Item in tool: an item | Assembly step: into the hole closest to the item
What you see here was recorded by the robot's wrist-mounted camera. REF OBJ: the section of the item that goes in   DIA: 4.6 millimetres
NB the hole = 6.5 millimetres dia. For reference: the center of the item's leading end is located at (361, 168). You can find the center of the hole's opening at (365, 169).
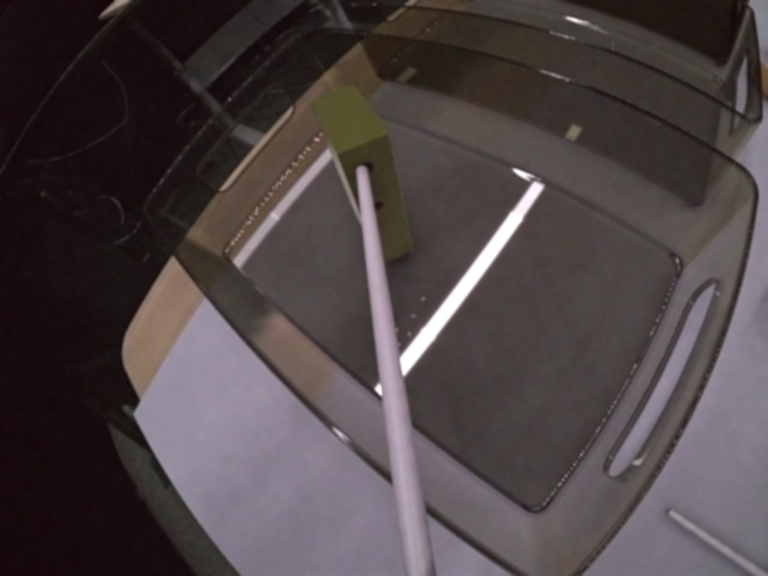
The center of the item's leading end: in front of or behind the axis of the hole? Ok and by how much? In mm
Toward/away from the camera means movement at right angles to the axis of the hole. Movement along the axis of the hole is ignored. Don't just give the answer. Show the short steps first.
Leading end at (361, 168), hole at (365, 169)
Gap along the axis ≈ 1.5 mm
Pushed straight in, it lands at (360, 166)
Its miss has a component of 5.1 px toward the viewer
Scale that way ≈ 1.87 px/mm
Offset = 5.1 / 1.87 = 2.7 mm
=> 2.7 mm in front
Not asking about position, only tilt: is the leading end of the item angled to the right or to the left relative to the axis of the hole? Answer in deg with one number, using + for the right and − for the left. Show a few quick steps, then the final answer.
Leading end at (361, 168)
50 mm back along its center line: (377, 281)
If it were straight, that would be at (421, 280)
The difference has a component of 38.2 px to the left
At about 3.55 px/mm, that's 38.2 / 3.55 = 10.8 mm
Its rear end leans asin(10.8 / 50) = 12° that way, so its leading end points to the right
=> 12
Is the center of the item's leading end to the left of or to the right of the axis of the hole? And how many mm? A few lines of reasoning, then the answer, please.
Leading end at (361, 168), hole at (365, 169)
Gap along the axis ≈ 1.5 mm
Pushed straight in, it lands at (360, 166)
Its miss has a component of 3.4 px to the left
Scale that way ≈ 2.71 px/mm
Offset = 3.4 / 2.71 = 1.3 mm
=> 1.3 mm left
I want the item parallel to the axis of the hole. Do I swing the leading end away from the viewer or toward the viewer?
Toward
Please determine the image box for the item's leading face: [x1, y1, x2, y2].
[356, 164, 367, 173]
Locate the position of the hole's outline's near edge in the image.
(362, 163)
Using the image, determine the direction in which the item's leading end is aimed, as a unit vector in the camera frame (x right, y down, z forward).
[-0.13, -0.83, 0.55]
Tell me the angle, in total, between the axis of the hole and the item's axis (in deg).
16
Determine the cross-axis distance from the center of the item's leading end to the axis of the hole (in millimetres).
3.0
